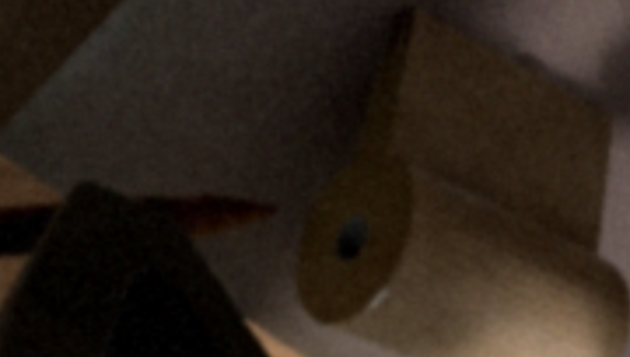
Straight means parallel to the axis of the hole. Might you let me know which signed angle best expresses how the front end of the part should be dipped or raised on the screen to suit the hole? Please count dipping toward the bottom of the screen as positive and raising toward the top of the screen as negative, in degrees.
+17°
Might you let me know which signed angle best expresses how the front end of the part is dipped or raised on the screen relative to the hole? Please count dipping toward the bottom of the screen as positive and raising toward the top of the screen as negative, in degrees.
-17°
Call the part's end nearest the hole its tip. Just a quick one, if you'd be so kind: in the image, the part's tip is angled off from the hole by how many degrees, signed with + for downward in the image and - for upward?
-17°
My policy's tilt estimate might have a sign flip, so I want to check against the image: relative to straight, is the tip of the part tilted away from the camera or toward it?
The tip is tilted away from the camera.
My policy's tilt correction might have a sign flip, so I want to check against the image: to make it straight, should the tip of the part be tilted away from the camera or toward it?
The tip should be tilted toward the camera.
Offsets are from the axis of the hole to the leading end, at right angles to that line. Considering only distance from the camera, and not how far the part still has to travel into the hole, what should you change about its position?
Move it closer to the camera
